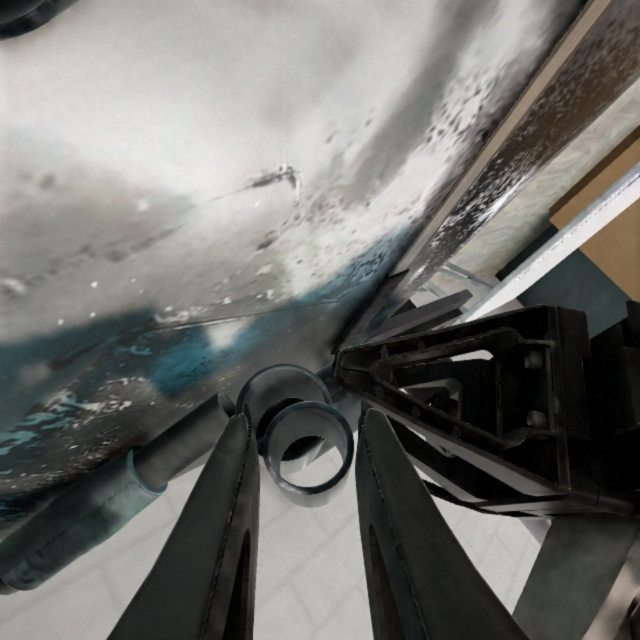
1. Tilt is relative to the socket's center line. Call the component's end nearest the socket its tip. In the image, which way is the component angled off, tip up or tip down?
Tip down
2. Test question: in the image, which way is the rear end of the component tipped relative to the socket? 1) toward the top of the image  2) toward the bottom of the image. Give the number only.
1
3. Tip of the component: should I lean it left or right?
Left.
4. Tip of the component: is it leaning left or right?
Right.
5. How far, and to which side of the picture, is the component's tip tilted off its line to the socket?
5° to the right
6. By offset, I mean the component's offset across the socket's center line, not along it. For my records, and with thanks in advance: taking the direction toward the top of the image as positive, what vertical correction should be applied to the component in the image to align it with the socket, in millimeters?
+16.1 mm
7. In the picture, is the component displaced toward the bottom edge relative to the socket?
Yes
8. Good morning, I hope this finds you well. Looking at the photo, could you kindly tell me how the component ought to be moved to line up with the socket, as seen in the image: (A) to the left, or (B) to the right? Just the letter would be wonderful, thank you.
A
